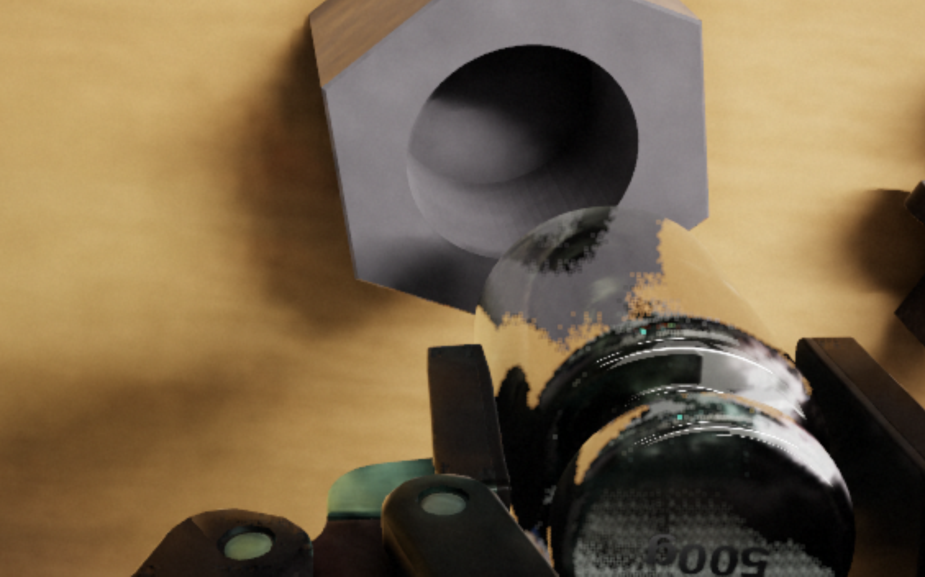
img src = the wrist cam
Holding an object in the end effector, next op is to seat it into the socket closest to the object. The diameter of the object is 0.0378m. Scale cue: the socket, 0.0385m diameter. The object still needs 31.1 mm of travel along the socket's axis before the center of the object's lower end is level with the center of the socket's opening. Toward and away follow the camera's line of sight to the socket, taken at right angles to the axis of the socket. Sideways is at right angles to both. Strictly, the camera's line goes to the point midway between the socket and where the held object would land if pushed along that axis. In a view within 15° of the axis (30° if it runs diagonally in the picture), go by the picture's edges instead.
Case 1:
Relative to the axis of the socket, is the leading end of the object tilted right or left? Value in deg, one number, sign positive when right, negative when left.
1

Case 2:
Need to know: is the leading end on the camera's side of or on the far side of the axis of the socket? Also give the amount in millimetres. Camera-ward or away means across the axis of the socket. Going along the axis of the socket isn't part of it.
far side, 15.0 mm

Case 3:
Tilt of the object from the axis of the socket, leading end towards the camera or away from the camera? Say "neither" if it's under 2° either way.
away

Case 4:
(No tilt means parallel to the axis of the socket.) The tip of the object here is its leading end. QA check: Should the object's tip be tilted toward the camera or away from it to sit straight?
The tip should be tilted 9° toward the camera.
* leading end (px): [601, 324]
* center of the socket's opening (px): [522, 156]
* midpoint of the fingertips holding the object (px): [633, 402]
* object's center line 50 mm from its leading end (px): [684, 504]
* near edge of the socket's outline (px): [474, 58]
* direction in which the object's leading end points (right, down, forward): [0.01, -0.29, 0.96]
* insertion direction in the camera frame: [-0.08, -0.42, 0.90]
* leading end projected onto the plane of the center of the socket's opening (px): [554, 229]
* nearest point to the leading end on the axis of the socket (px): [566, 244]
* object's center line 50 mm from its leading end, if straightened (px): [714, 556]
